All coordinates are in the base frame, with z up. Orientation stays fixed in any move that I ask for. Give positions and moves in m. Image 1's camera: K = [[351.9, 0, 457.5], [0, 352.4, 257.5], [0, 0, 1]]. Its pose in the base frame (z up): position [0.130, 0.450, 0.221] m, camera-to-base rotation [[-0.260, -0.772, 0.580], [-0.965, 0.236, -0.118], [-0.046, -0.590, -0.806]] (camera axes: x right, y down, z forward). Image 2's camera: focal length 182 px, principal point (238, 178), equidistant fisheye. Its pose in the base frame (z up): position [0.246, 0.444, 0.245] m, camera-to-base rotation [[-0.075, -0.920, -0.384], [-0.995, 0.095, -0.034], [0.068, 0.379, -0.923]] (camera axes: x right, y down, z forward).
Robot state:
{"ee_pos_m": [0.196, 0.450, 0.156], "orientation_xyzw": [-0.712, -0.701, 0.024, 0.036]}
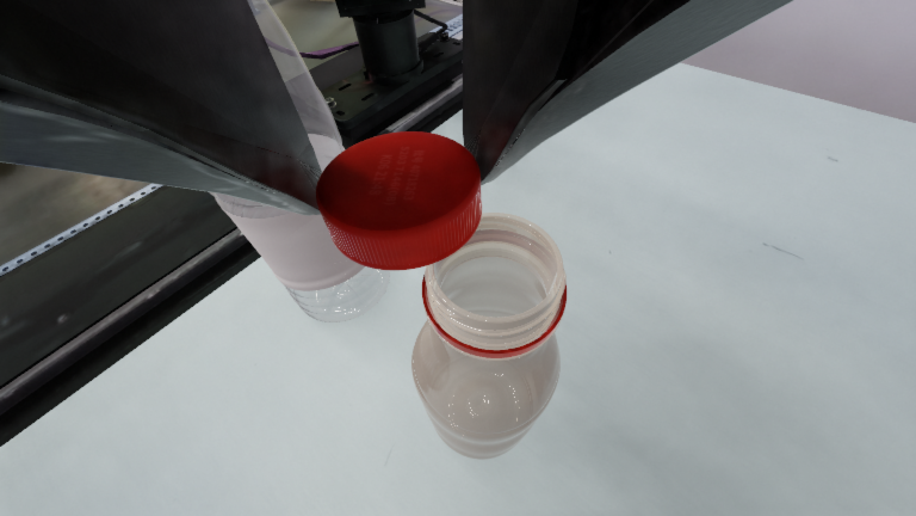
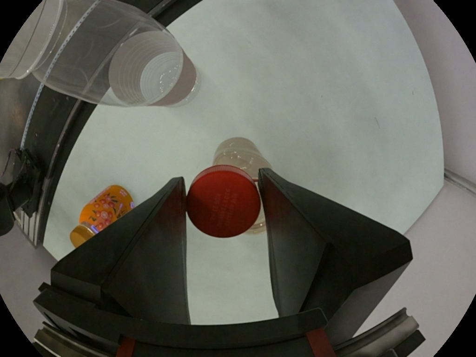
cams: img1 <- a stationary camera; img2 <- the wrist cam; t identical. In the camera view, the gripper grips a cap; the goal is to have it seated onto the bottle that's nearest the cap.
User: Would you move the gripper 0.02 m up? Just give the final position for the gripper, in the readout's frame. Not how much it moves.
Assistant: [0.196, 0.450, 0.176]
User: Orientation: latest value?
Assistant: [-0.712, -0.701, 0.024, 0.036]
